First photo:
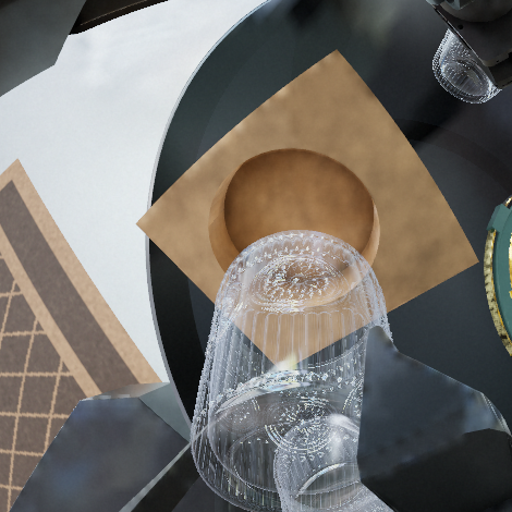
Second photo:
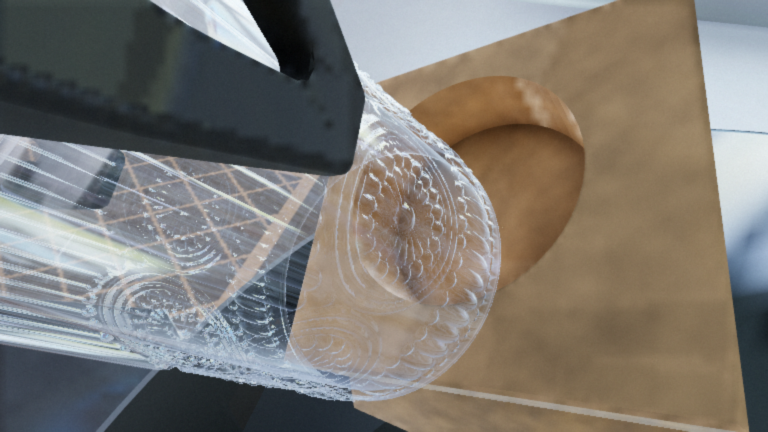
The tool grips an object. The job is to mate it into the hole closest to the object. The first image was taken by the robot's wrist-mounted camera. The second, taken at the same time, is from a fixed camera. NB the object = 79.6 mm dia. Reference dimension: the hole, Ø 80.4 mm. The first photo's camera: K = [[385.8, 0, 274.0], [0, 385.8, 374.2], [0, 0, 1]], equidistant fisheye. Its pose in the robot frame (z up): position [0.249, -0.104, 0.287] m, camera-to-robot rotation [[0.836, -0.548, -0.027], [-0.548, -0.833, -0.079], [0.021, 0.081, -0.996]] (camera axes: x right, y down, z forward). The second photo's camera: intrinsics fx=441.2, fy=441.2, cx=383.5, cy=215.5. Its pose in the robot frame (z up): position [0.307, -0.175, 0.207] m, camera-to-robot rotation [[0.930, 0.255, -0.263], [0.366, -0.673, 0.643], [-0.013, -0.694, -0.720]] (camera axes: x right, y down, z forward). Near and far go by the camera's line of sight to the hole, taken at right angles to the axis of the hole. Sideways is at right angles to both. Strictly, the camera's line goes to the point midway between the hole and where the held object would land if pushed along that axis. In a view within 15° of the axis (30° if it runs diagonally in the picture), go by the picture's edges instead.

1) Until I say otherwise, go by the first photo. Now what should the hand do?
Swing the object's tail end 5.0° left, pivoting on its leading end. Move the object 10.8 mm left and 32.7 mm closer to the camera. Then slide it straight in.
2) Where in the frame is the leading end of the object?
(300, 305)
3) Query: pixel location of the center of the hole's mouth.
(292, 233)
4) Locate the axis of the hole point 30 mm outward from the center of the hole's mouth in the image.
(284, 258)
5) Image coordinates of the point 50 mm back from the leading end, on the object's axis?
(300, 371)
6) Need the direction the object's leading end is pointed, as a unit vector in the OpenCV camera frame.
[0.05, -0.65, 0.76]
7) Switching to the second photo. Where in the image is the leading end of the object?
(376, 262)
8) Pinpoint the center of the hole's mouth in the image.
(450, 181)
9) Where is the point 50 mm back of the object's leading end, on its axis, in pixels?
(253, 201)
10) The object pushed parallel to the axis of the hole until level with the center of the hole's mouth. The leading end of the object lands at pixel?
(390, 270)
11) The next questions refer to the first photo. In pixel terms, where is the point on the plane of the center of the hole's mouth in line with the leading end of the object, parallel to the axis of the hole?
(301, 297)
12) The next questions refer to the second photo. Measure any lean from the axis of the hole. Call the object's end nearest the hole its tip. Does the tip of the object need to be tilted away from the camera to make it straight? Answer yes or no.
no
